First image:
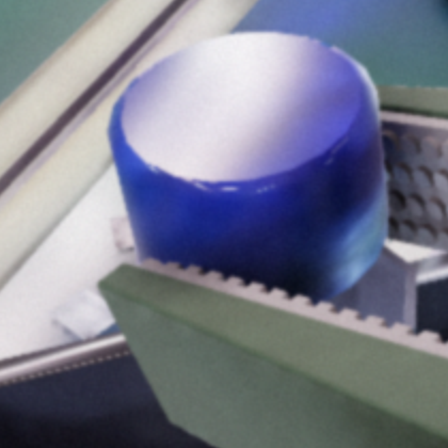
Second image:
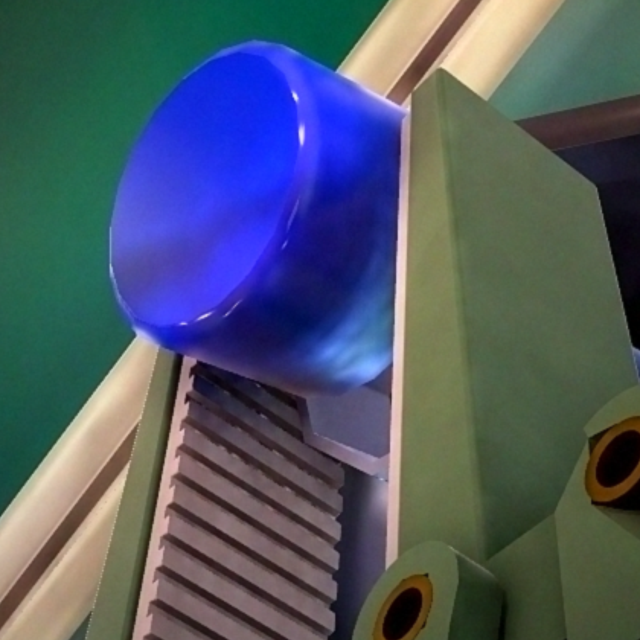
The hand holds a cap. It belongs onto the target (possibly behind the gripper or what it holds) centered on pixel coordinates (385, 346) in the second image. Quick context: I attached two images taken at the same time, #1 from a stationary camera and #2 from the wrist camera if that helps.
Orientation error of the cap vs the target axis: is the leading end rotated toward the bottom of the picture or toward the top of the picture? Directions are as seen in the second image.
Up

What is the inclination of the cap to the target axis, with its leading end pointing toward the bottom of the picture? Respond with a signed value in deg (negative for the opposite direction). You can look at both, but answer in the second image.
-3

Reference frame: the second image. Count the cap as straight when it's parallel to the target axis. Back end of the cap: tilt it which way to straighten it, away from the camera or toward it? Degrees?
Toward the camera, 6°

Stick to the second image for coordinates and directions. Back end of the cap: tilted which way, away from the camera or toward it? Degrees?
Away from the camera, 6°

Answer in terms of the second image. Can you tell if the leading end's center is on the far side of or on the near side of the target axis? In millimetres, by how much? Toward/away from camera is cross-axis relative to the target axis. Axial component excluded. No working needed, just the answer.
Far side, 8 mm

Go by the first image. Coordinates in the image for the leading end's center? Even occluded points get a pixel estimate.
[263, 227]

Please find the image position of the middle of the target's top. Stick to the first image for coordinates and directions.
[315, 293]

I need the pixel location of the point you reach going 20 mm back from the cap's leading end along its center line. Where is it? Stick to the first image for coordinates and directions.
[243, 112]

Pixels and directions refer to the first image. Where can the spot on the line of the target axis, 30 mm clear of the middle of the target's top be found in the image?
[315, 112]

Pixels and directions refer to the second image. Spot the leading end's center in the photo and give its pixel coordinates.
[345, 250]

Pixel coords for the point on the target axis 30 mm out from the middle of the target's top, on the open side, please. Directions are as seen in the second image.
[199, 260]

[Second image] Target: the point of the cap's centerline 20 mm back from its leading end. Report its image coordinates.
[211, 191]

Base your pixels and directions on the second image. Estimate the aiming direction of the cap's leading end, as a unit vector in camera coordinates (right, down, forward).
[0.73, 0.32, 0.61]

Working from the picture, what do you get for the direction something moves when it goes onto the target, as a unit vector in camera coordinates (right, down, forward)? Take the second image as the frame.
[0.65, 0.33, 0.68]

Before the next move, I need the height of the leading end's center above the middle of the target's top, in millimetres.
4 mm

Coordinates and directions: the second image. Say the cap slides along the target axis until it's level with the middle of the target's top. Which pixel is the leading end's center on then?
[368, 262]

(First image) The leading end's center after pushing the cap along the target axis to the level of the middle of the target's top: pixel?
[263, 250]

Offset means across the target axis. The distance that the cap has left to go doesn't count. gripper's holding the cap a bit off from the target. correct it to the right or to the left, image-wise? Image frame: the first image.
to the right
